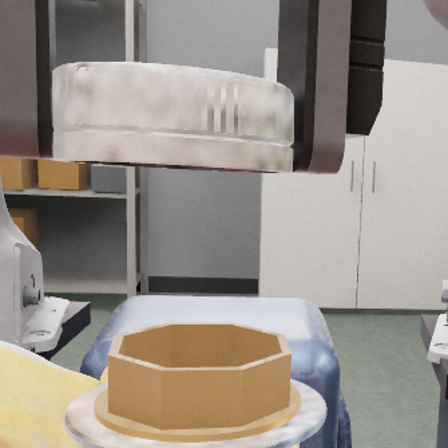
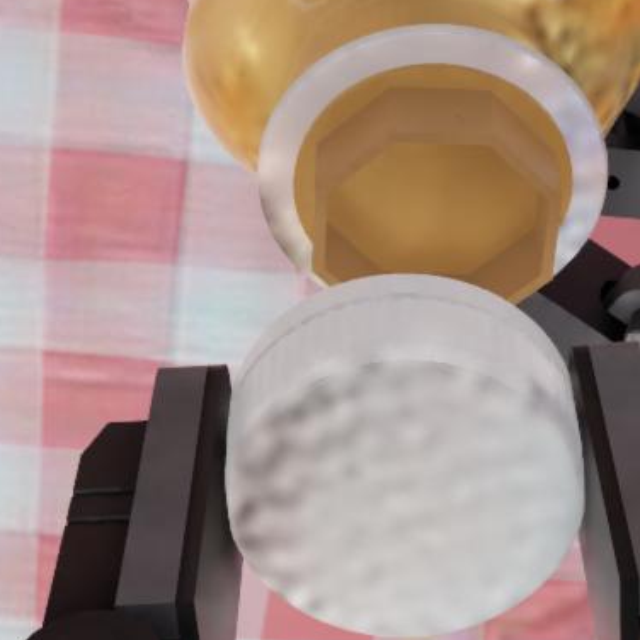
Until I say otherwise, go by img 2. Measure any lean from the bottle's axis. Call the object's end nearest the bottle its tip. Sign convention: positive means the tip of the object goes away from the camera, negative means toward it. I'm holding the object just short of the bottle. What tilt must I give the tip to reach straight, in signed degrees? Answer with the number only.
-6
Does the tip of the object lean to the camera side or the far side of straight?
It leans to the far side, by 6°.
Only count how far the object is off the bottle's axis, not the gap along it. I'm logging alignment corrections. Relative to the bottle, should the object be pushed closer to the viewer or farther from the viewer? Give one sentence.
It should be pushed closer to the viewer.
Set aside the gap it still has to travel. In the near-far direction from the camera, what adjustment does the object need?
Move it nearer the camera.
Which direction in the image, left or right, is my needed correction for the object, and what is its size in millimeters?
Right, 4.3 mm
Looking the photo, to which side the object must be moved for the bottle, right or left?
Right
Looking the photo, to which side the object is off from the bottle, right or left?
Left
